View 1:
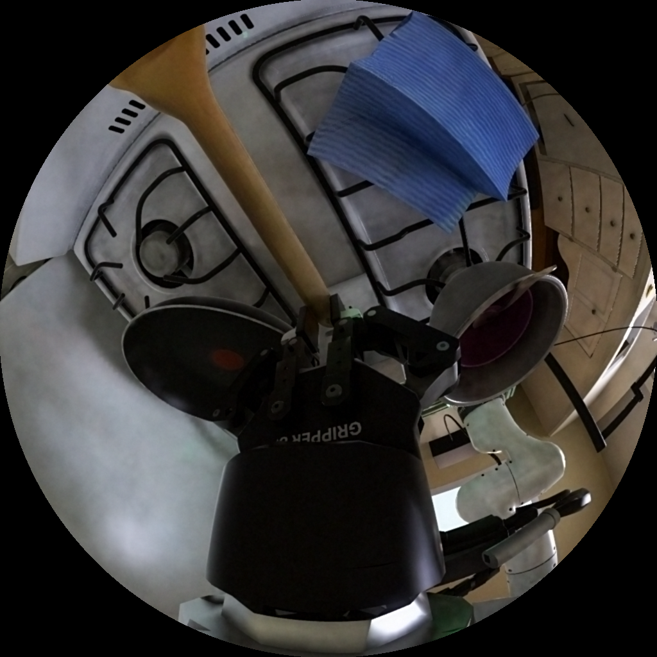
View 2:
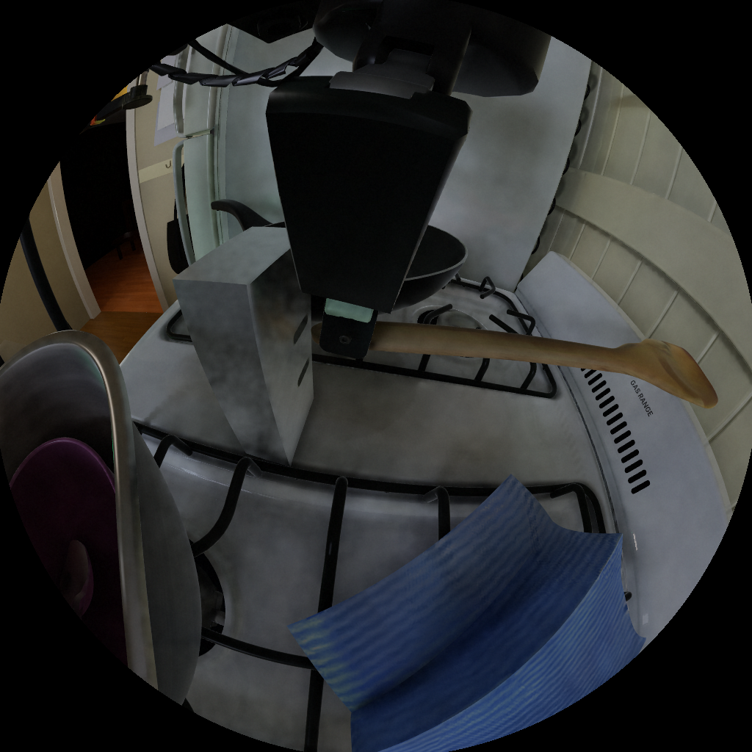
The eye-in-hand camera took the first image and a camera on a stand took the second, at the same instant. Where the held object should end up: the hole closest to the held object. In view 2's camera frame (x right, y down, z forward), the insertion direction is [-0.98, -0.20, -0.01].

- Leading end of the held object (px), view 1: (332, 325)
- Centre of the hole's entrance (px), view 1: (336, 330)
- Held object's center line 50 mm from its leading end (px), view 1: (306, 283)
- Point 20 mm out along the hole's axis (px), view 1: (327, 313)
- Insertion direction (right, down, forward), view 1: [0.40, 0.70, 0.59]
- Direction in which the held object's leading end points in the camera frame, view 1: [0.38, 0.57, 0.73]
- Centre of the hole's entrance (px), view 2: (300, 328)
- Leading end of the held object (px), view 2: (312, 332)
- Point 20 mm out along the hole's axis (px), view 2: (338, 335)
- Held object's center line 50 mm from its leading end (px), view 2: (409, 336)
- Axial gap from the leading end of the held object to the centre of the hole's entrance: 6.1 mm
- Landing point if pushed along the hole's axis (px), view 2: (301, 330)
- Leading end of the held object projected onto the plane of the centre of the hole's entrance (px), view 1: (335, 330)
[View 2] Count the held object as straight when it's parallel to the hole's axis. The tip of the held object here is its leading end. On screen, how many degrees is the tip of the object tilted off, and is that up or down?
8.2°, down
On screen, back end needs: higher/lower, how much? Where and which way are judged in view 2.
Lower, 8.2°
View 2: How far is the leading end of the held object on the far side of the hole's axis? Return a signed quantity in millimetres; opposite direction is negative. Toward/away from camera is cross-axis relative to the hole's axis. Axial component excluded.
1.6
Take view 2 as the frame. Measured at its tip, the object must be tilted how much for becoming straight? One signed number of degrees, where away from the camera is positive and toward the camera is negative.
-7.0°
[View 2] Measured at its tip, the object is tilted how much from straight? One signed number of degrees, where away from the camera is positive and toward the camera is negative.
+7.0°
